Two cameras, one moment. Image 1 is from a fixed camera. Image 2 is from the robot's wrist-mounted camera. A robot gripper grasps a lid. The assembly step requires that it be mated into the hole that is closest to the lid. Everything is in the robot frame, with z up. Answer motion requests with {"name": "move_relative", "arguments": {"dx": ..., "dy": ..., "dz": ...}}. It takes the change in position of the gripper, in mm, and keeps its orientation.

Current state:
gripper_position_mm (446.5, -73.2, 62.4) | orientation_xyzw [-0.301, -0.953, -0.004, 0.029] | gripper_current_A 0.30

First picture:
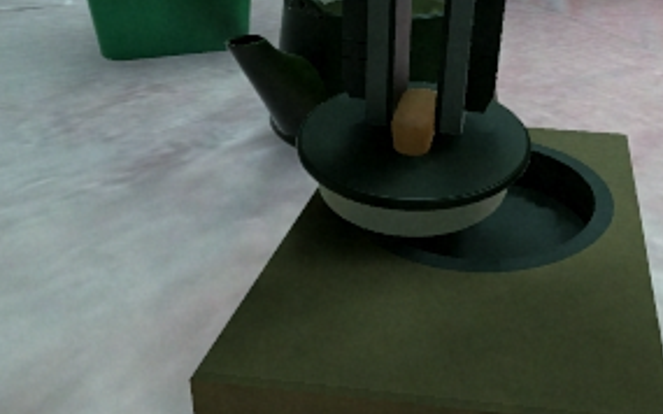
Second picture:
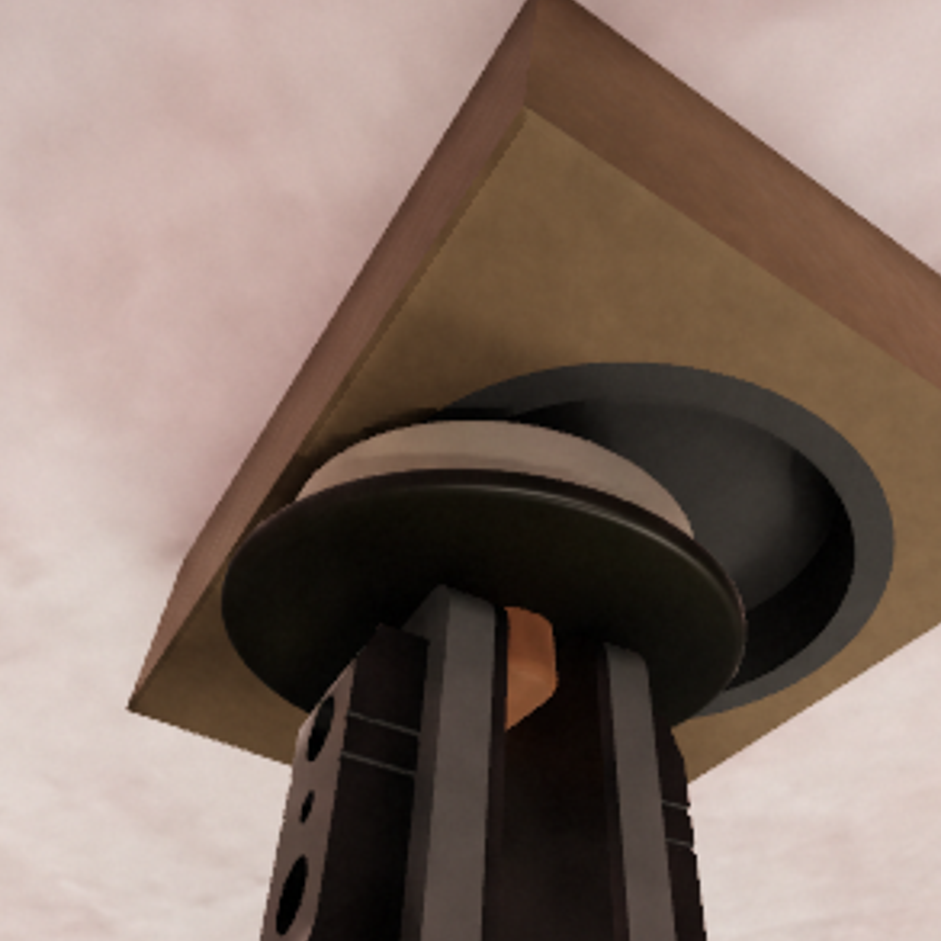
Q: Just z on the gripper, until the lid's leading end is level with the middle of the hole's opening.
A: {"name": "move_relative", "arguments": {"dx": 0.0, "dy": 0.0, "dz": -4.0}}
